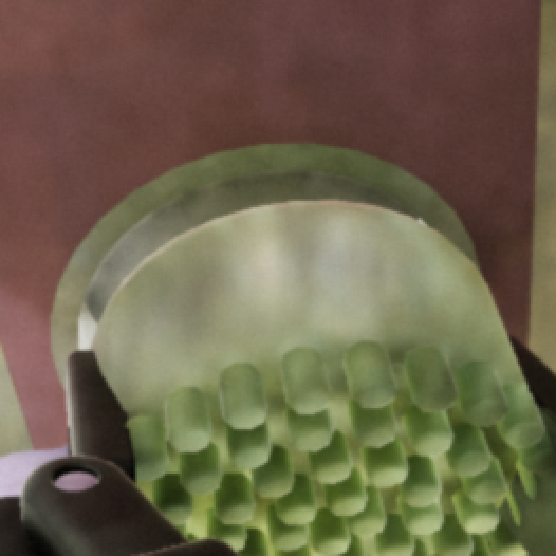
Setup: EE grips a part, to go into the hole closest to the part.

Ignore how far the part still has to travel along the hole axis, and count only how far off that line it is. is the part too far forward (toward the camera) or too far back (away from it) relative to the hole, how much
too far forward, 8.1 mm
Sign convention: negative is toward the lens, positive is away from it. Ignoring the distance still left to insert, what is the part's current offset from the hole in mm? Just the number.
-8.1
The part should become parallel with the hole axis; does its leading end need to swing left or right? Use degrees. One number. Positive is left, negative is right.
3
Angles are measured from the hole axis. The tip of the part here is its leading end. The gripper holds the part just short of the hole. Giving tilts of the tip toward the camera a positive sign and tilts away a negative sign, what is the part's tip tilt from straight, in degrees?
+10°
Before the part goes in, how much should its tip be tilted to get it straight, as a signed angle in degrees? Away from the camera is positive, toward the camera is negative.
+10°
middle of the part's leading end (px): [285, 329]
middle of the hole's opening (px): [266, 329]
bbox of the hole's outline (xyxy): [79, 170, 453, 461]
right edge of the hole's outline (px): [453, 282]
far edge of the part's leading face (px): [313, 431]
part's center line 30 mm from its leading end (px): [321, 500]
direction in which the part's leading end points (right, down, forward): [-0.07, -0.69, 0.72]
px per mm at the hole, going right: 6.0
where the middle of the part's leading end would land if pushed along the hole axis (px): [274, 288]
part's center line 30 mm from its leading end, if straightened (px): [325, 475]
